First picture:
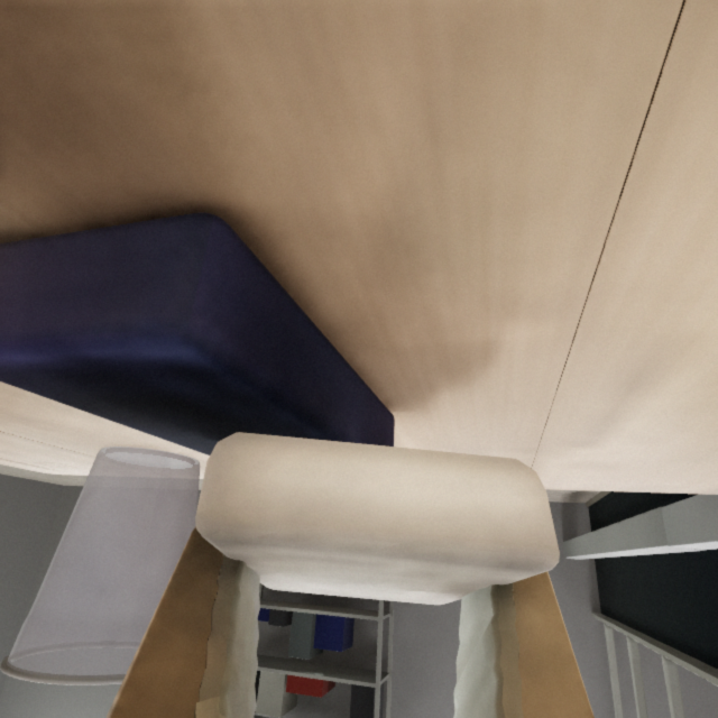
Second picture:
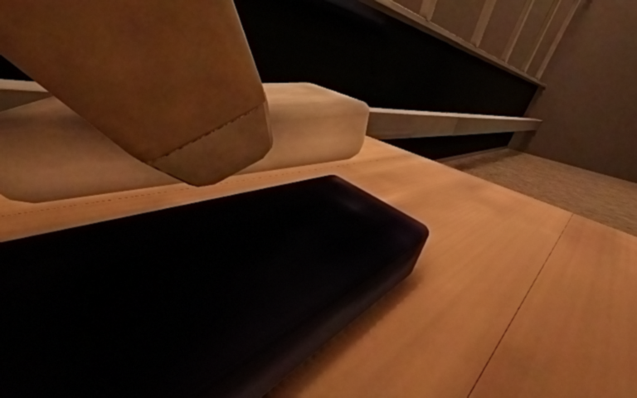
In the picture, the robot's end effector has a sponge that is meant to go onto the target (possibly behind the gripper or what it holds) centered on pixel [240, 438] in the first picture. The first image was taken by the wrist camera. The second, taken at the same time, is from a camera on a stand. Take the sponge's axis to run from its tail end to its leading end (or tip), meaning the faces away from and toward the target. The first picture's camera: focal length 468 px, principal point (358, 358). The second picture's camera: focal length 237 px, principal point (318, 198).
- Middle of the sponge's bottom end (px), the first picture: (364, 500)
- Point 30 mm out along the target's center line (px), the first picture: (222, 548)
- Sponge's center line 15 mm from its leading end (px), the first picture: (360, 560)
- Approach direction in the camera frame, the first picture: [0.06, -0.92, 0.39]
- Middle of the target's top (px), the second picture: (249, 238)
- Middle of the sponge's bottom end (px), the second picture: (220, 149)
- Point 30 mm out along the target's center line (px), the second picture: (251, 142)
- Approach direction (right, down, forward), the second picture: [-0.15, 0.87, 0.46]
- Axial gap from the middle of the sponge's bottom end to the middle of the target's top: 16 mm
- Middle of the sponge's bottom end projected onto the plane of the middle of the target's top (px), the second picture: (222, 185)
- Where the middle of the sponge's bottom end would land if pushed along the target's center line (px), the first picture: (368, 442)
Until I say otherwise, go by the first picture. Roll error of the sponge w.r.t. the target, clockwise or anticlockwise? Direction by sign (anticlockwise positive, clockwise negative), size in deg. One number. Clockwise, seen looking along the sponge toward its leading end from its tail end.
-20
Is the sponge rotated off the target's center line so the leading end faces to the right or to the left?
Right
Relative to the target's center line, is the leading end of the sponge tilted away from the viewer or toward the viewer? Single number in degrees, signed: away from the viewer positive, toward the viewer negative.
8
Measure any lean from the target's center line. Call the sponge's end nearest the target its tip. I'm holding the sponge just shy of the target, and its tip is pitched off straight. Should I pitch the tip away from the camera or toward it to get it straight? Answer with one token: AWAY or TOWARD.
TOWARD
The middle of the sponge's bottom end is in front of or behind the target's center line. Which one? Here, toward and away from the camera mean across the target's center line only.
In front
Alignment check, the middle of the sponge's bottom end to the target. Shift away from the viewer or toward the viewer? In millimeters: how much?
10 mm away
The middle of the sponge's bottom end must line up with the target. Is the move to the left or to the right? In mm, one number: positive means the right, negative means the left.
-37
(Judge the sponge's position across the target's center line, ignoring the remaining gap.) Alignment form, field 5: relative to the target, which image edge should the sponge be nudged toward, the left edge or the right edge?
Left edge
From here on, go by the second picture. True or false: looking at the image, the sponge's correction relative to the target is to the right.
True
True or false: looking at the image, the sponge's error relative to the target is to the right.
False
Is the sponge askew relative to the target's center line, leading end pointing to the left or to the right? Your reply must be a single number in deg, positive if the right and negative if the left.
8
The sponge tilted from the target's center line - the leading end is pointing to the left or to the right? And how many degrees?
8 deg right
